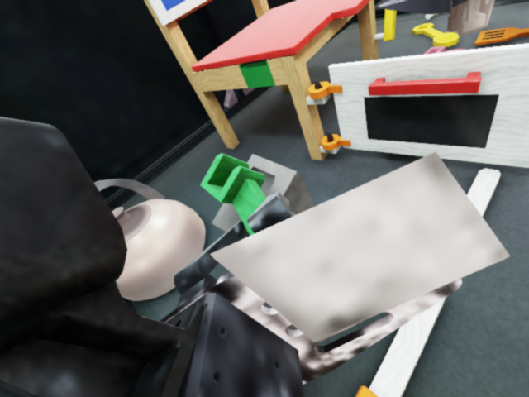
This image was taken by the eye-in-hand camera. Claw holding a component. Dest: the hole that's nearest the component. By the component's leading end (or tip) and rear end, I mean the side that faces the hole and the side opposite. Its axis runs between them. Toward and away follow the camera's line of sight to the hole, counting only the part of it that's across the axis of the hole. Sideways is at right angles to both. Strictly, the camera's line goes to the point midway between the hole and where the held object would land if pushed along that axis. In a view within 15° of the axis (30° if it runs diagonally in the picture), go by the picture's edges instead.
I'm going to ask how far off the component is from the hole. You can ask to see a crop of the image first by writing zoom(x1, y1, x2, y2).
zoom(190, 130, 290, 230)
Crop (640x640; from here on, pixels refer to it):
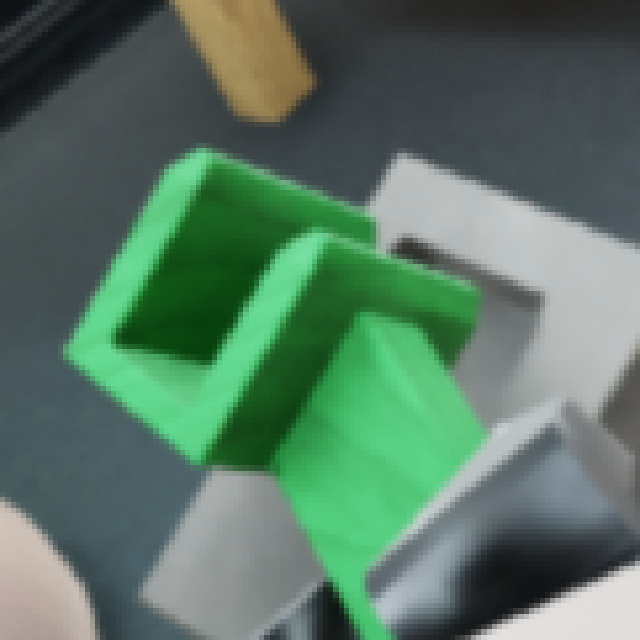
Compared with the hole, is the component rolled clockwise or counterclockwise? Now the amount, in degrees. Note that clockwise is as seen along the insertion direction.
clockwise, 10°
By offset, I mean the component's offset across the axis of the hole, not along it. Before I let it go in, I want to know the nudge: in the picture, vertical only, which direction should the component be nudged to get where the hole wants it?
Up
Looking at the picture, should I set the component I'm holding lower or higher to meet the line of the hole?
higher
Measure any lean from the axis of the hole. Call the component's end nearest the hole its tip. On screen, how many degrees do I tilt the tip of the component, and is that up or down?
13°, down
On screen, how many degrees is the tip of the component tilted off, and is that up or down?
13°, up
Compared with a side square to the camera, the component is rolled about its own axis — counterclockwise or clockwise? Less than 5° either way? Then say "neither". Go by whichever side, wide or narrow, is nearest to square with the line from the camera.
clockwise
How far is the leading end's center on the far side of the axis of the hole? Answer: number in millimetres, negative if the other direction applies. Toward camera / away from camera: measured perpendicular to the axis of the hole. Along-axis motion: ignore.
-3.3
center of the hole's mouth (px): [412, 367]
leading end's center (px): [372, 347]
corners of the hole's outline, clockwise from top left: [395, 230], [555, 299], [431, 515], [276, 433]
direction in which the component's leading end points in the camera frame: [0.45, 0.08, 0.89]
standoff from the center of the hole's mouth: 15.3 mm
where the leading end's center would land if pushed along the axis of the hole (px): [420, 388]
